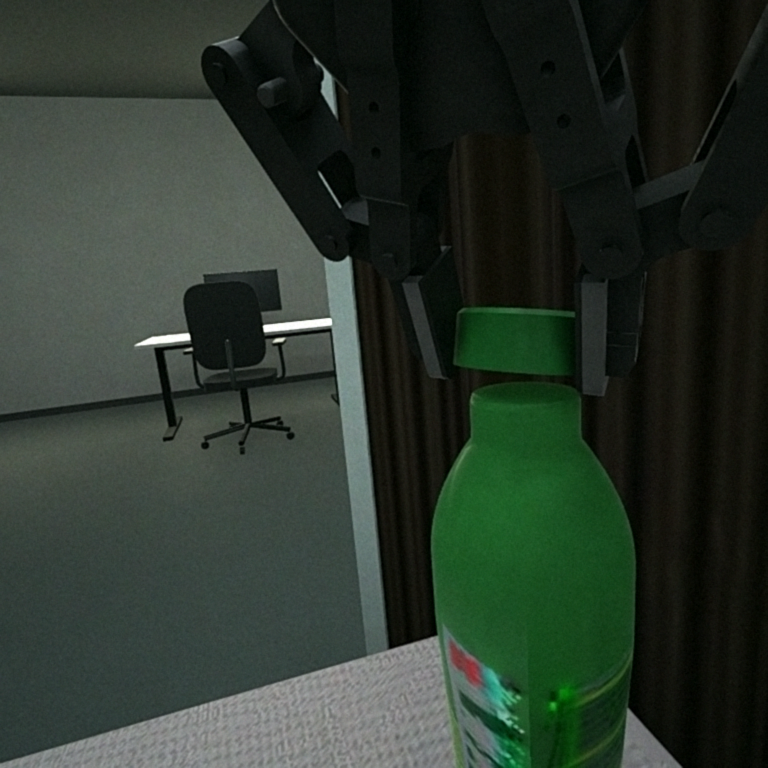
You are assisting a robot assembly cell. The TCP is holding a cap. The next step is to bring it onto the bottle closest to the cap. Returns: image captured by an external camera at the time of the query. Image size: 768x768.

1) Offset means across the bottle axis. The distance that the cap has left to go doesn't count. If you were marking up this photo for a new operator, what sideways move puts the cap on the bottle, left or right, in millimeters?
Right, 1.6 mm
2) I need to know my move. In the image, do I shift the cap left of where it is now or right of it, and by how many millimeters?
Right of it, 1.6 mm
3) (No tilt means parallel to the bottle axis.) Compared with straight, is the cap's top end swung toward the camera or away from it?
The top end is swung away from the camera.
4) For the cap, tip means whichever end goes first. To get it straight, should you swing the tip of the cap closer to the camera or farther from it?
farther
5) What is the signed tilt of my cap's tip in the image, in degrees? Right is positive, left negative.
-7°
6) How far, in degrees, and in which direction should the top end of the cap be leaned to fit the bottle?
7° to the left
